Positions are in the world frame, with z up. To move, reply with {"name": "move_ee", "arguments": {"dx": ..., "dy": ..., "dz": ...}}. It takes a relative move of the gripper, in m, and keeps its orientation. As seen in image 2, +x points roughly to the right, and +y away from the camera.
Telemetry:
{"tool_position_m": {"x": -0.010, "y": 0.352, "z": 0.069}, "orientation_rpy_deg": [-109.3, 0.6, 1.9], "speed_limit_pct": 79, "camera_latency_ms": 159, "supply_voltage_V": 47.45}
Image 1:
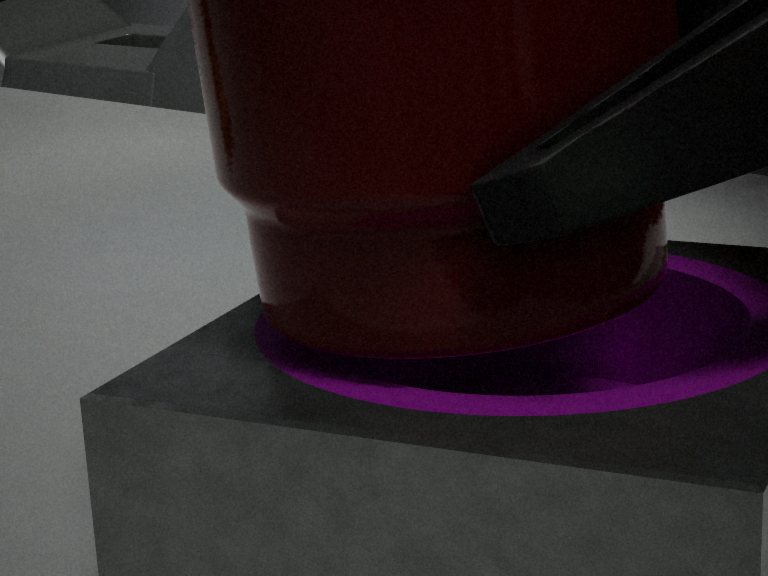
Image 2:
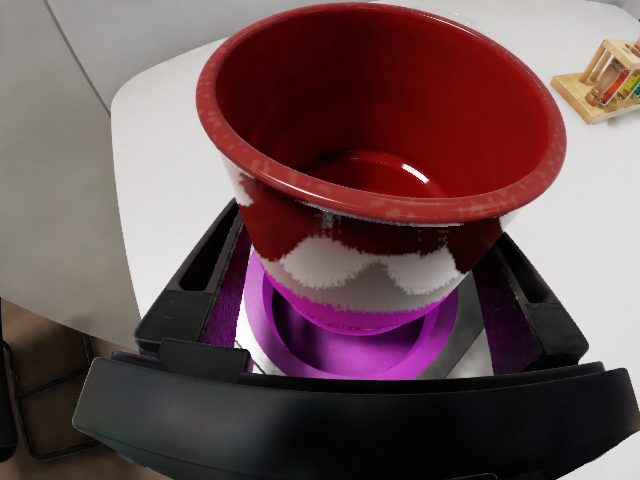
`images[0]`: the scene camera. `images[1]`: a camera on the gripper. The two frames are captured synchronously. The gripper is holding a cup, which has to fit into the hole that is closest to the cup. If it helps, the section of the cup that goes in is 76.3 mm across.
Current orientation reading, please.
[-109.3, 0.6, 1.9]

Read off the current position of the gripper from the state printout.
{"x": -0.010, "y": 0.352, "z": 0.069}

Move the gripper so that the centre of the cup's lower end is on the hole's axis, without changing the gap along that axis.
{"name": "move_ee", "arguments": {"dx": -0.001, "dy": -0.010, "dz": 0.000}}

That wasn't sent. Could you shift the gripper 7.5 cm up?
{"name": "move_ee", "arguments": {"dx": 0.000, "dy": 0.000, "dz": 0.075}}
